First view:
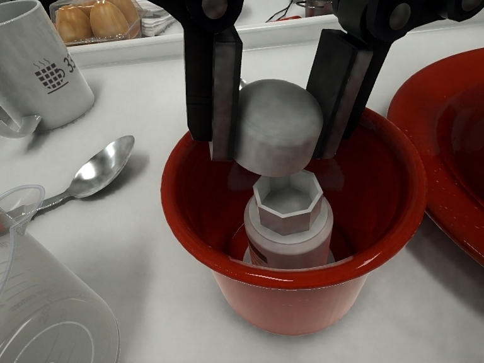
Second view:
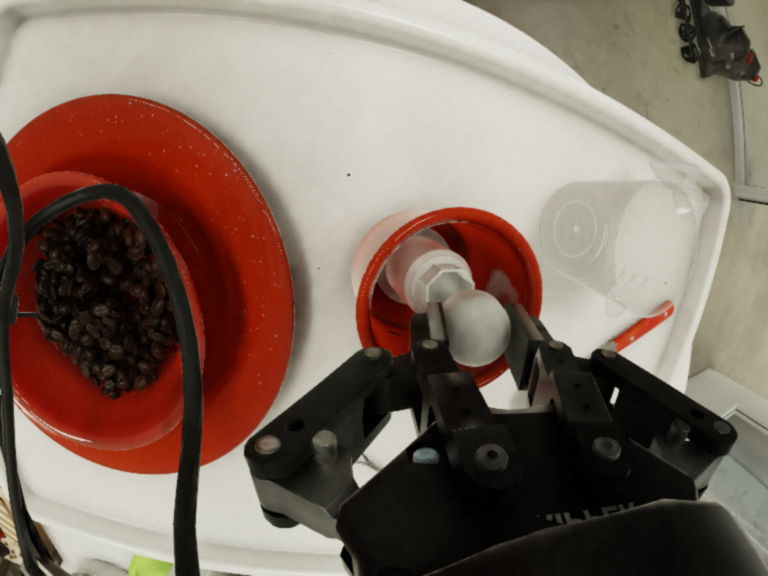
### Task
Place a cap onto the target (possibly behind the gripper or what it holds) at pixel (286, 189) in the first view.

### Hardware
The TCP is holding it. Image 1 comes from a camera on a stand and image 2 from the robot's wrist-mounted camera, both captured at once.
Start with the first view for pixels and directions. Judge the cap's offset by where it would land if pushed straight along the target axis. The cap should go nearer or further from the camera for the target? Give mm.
Nearer, 8.3 mm.
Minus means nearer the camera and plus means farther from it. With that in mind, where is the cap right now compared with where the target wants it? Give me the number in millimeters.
+8.3 mm
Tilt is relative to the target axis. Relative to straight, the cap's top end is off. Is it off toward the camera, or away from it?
toward
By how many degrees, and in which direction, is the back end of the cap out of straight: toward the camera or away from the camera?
6°, toward the camera
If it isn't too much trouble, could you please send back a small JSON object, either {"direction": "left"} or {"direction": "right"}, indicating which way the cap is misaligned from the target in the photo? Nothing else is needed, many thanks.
{"direction": "left"}
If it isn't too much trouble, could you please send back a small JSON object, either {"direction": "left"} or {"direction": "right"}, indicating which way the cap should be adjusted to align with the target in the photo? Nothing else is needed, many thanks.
{"direction": "right"}
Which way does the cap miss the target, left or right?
left
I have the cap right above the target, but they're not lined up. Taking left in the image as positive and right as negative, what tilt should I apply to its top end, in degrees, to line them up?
15°
